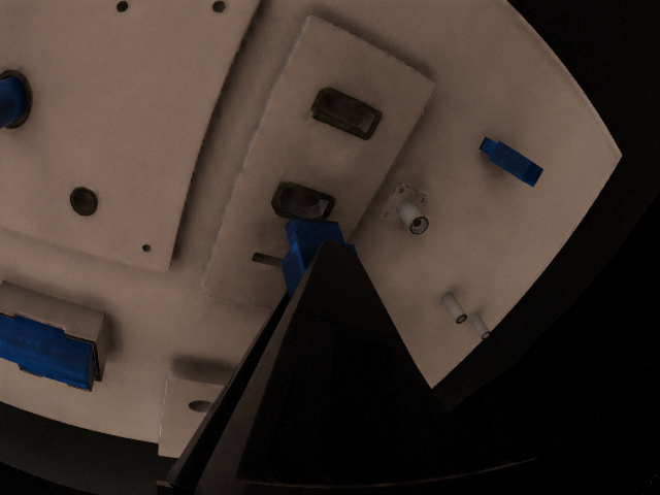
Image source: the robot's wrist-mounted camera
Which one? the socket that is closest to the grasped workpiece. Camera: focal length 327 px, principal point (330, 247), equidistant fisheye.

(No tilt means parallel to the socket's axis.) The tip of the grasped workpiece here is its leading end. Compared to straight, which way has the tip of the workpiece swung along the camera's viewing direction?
Toward the camera
